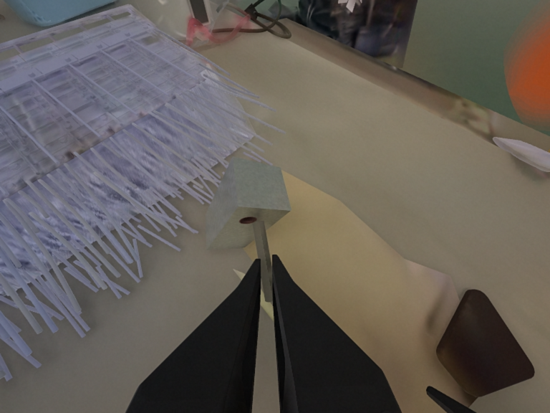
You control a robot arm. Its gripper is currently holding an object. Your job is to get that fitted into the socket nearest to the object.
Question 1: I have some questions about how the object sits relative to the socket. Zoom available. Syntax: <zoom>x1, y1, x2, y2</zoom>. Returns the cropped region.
<zoom>210, 160, 310, 260</zoom>
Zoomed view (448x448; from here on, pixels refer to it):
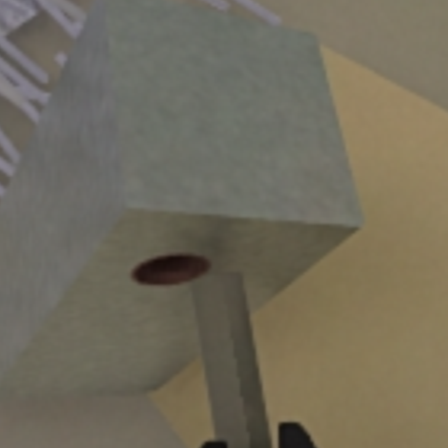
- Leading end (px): (215, 275)
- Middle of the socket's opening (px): (170, 270)
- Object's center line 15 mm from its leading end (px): (232, 376)
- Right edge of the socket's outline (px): (206, 265)
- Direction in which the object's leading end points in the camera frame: [-0.18, -0.97, 0.14]
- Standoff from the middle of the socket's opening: 0.31 cm
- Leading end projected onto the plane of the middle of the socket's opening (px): (212, 257)
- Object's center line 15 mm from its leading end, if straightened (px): (231, 373)

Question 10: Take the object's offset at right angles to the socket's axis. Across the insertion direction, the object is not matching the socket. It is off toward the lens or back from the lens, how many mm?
Toward the lens, 2.7 mm.

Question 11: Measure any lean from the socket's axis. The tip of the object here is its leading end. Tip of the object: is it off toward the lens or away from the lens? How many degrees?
Toward the lens, 17.7°

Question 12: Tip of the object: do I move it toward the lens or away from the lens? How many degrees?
Away from the lens, 17.7°
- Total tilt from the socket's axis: 17.7°
